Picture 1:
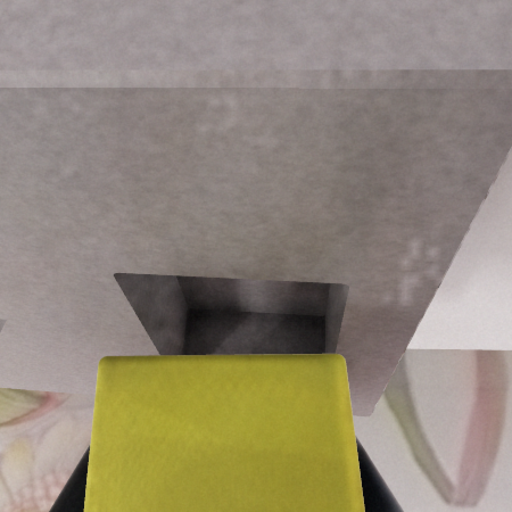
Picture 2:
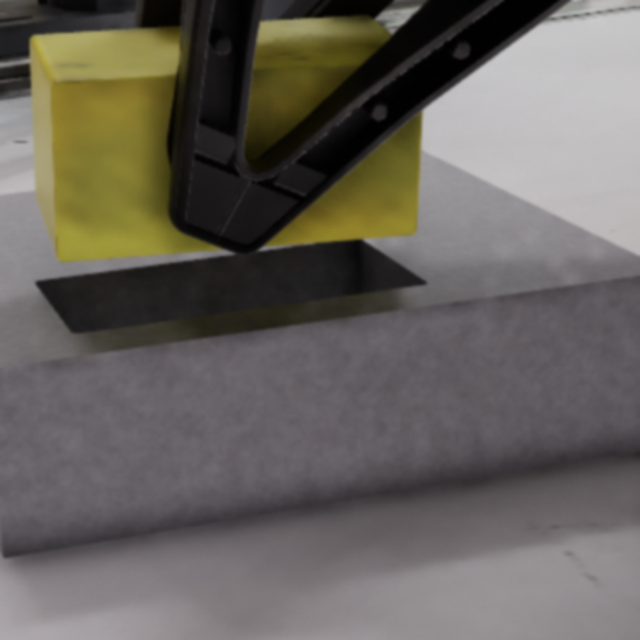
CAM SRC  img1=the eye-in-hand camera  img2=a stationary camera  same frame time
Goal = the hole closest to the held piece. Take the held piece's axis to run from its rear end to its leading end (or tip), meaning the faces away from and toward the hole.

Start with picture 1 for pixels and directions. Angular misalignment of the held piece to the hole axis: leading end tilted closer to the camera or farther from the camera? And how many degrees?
Farther, 2°
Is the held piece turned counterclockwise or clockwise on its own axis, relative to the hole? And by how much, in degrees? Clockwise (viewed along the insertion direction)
Clockwise, 5°
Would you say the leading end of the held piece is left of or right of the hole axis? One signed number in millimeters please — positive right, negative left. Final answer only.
-2.4
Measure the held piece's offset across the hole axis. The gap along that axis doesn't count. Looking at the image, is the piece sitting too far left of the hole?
Yes
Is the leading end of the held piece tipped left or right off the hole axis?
Left
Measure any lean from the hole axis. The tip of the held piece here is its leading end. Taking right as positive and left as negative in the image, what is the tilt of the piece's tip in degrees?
-6°
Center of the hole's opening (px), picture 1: (241, 348)
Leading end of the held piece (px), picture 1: (222, 411)
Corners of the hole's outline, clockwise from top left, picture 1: (111, 272), (350, 284), (325, 397), (178, 386)
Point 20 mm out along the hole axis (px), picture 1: (232, 480)
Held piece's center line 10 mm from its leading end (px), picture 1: (223, 480)
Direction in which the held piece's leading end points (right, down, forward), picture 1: [0.00, -0.83, 0.55]
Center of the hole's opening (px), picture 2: (226, 282)
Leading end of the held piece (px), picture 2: (220, 218)
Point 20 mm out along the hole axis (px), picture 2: (220, 164)
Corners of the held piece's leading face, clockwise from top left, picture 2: (35, 200), (365, 176), (418, 236), (57, 265)
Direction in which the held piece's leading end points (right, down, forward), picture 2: [0.02, 0.92, 0.38]
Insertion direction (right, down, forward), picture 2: [0.07, 0.96, 0.29]
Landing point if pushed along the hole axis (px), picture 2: (223, 278)
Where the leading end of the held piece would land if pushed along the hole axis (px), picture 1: (227, 347)
